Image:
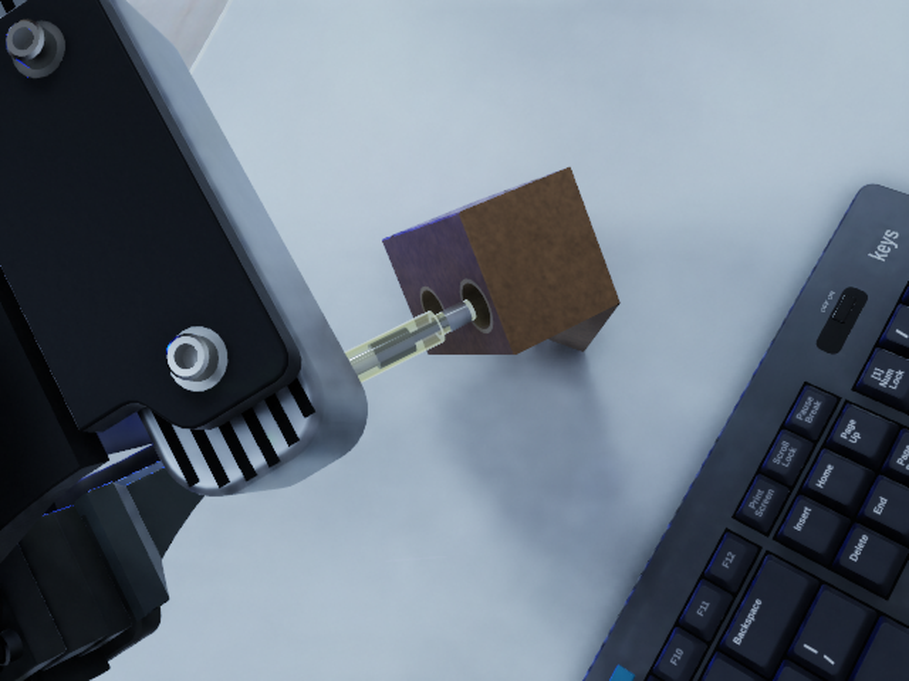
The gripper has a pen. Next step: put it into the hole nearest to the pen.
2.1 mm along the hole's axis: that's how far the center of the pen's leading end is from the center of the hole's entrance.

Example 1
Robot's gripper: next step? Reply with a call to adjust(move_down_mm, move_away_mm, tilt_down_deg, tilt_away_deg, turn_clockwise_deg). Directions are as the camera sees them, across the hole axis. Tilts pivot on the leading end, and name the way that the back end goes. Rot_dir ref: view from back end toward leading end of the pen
adjust(-0.1, 0.2, -1, -6, 0)
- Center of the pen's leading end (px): (470, 309)
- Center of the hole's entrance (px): (476, 306)
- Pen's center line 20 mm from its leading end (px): (409, 339)
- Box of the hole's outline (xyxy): [462, 282, 490, 329]
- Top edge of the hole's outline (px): (465, 283)
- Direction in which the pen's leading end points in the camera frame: [0.86, -0.43, 0.28]
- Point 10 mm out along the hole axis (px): (446, 319)
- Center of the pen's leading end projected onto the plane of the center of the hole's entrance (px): (476, 306)
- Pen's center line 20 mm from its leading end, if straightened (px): (410, 336)
